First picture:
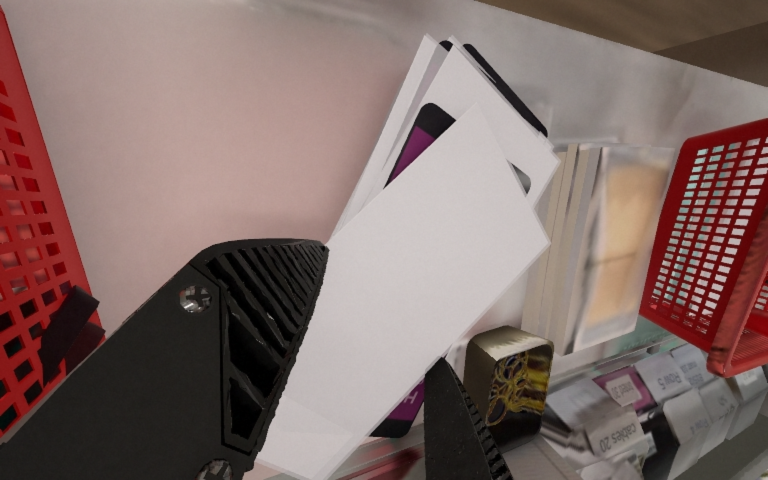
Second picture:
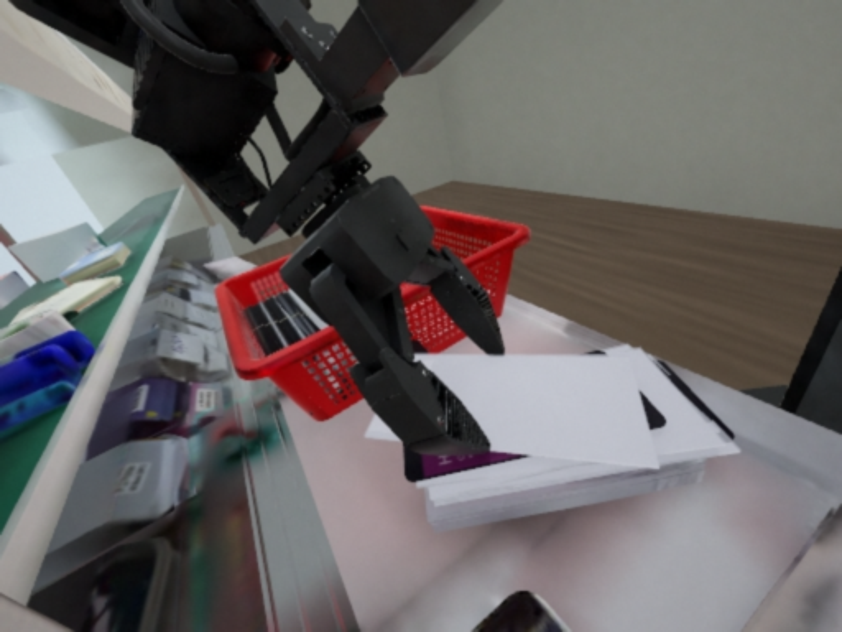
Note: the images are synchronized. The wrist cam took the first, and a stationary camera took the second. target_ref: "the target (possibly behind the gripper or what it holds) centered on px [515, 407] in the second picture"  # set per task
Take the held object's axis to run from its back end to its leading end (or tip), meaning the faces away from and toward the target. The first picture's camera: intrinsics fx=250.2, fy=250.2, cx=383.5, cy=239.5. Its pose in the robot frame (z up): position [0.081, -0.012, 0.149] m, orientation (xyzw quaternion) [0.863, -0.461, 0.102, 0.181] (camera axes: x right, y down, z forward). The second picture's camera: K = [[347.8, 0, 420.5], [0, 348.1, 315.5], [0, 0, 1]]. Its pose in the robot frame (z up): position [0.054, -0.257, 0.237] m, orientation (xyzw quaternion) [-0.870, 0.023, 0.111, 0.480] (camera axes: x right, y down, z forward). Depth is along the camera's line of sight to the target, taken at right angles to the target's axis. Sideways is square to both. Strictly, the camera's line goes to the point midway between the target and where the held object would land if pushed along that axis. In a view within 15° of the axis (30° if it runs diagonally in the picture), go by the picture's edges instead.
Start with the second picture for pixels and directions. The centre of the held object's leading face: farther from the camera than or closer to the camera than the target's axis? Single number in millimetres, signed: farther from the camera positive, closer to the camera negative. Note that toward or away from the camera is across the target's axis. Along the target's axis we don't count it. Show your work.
The second picture: leading end at (497, 396), target at (515, 407)
The first picture: leading end at (390, 309), target at (414, 295)
Let g be the gap along the axis, d the offset away from the second picture's camera, and s the offset to the right in the second picture
s ≈ -11.2 mm
In the second picture it looks 8.0 mm out along the axis: 0.67 g + 0.74 d + 0.02 s = 8.0
In the first picture it looks -3.6 mm out along the axis: 0.6 g - 0.79 d - 0.1 s = -3.6
Solving: g = 3.1 mm, d = 8.3 mm
Answer: 8.3
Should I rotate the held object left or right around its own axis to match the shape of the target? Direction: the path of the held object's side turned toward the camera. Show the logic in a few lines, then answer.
Across its leading end, its midline runs from (387, 391) to (641, 404)
Matched to the target, that would run from (378, 425) to (620, 366)
So it's rolled about 22° left
Answer: right
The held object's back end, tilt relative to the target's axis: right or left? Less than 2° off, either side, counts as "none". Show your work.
Leading end at (497, 396)
10 mm back along its center line: (496, 386)
If it were straight, that would be at (496, 386)
The difference has a component of 0.3 px left
At about 1.47 px/mm, that's 0.3 / 1.47 = 0.2 mm
Its back end leans asin(0.2 / 10) = 1° that way, so its leading end points right
Answer: none
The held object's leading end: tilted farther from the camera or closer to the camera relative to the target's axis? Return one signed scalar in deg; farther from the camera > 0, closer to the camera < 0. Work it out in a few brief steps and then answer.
Leading end at (497, 396)
10 mm back along its center line: (496, 386)
If it were straight, that would be at (496, 386)
The difference has a component of 0.1 px closer to the camera
At about 1.04 px/mm, that's 0.1 / 1.04 = 0.1 mm
Its back end leans asin(0.1 / 10) = 1° that way, so its leading end points farther from the camera
Answer: 1
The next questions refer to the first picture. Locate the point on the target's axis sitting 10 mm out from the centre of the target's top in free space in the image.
(424, 304)
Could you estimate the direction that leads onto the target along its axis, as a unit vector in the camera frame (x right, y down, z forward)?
[-0.34, -0.22, 0.91]
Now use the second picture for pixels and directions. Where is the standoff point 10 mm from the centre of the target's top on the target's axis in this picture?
(514, 397)
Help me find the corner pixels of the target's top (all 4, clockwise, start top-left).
(399, 395), (602, 348), (672, 424), (404, 483)
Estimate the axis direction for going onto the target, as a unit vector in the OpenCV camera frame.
[0.22, 0.83, 0.52]
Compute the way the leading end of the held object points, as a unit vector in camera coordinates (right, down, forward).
[0.23, 0.82, 0.52]
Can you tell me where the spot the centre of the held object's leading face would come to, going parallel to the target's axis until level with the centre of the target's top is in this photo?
(498, 399)
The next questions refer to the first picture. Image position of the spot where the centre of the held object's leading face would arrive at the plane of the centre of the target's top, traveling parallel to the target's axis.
(388, 306)
